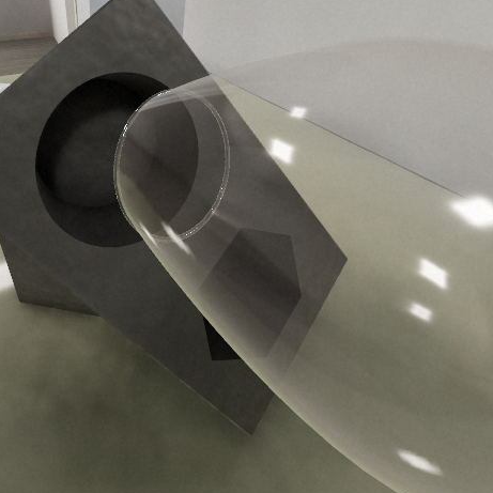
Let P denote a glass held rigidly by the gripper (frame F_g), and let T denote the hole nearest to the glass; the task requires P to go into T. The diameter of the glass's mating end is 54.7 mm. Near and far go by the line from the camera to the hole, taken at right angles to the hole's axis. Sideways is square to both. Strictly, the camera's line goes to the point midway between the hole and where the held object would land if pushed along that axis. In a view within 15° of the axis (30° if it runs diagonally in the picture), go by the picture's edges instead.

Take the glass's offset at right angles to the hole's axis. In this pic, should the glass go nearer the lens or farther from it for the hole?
Nearer

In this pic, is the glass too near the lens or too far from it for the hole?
Too far

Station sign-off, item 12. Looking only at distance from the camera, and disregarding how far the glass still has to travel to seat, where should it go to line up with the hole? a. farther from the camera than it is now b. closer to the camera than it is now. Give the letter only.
b

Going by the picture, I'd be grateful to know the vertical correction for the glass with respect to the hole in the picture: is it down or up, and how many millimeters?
Down, 6.2 mm

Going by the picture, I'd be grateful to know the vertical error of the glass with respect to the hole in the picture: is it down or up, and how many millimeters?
Up, 6.2 mm

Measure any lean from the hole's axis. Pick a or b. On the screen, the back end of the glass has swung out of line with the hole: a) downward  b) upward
b

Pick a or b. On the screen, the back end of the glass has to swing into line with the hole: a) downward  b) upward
a

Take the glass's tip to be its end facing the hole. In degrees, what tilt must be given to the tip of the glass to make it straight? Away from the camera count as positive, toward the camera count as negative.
+7.5°

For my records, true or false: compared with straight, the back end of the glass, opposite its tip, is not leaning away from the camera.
False

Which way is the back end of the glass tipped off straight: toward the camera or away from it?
The back end is tipped away from the camera.
